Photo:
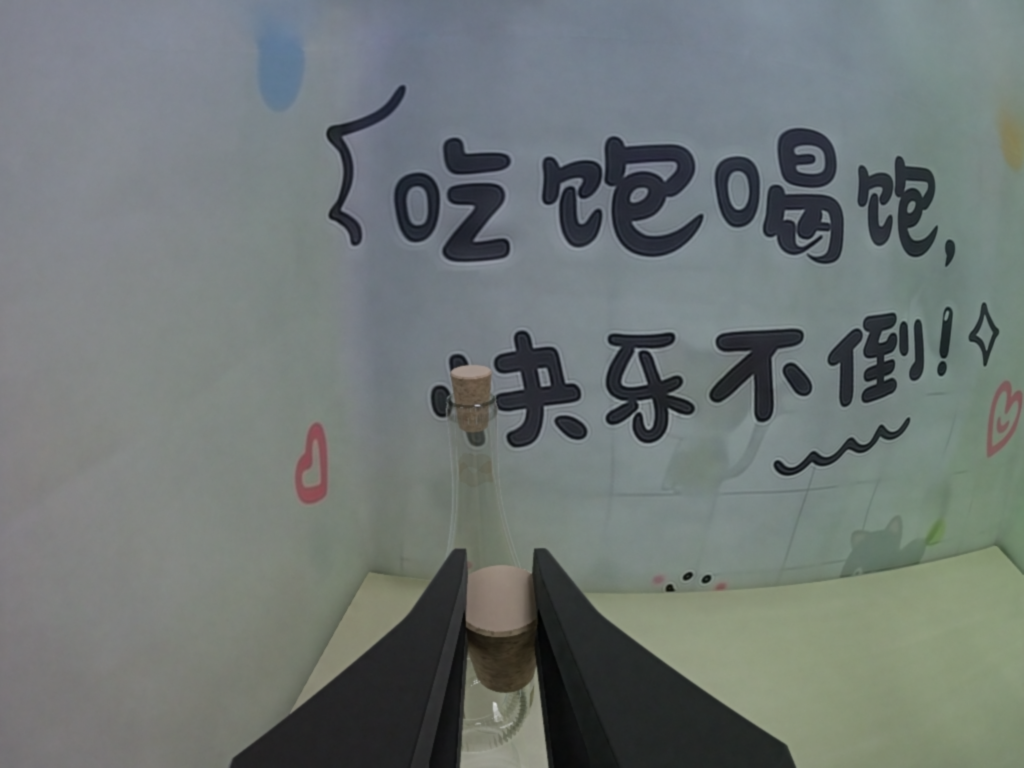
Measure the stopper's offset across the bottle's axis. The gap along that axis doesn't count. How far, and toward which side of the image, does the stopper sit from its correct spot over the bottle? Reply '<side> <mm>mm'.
right 10mm
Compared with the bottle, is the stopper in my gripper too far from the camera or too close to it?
It's too far from the camera.
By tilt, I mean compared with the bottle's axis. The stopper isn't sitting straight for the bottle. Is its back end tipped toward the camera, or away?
Toward
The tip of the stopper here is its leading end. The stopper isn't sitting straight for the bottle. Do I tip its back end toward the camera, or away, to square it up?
Away
